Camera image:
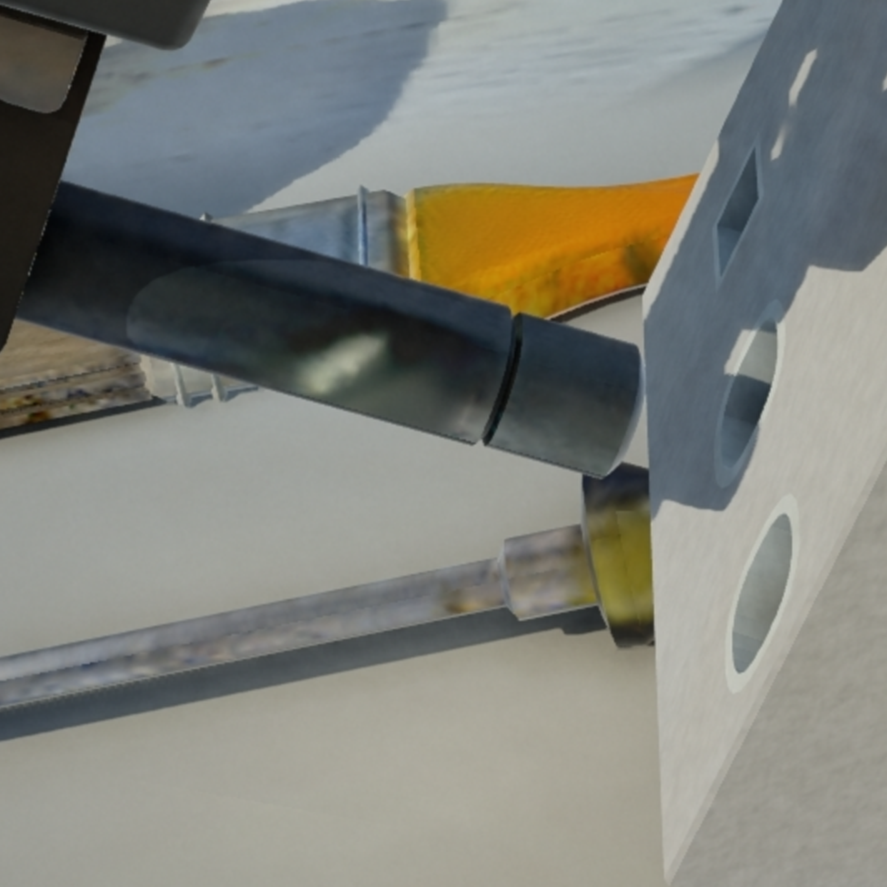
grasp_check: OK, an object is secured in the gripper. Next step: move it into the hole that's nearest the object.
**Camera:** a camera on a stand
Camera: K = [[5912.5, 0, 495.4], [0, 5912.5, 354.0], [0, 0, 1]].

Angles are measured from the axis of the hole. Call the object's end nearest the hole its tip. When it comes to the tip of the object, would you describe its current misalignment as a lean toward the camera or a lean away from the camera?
Toward
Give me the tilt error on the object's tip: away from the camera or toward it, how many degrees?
Toward the camera, 2°
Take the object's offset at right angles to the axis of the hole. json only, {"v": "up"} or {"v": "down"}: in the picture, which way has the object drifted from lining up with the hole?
{"v": "down"}
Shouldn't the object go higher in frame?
Yes
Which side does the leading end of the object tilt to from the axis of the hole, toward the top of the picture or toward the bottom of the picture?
up
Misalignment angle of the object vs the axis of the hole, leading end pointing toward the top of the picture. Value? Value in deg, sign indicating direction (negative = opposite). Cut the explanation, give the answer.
2
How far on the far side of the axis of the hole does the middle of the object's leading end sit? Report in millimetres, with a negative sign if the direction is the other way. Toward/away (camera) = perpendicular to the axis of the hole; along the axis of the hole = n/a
-8
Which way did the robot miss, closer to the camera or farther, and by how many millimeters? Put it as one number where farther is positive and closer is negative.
-8 mm
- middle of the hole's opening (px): (749, 393)
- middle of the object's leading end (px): (630, 414)
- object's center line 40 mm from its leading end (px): (165, 285)
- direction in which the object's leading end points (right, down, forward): [0.95, 0.26, 0.17]
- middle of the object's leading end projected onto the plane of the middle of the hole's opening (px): (754, 454)
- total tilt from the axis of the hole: 3°
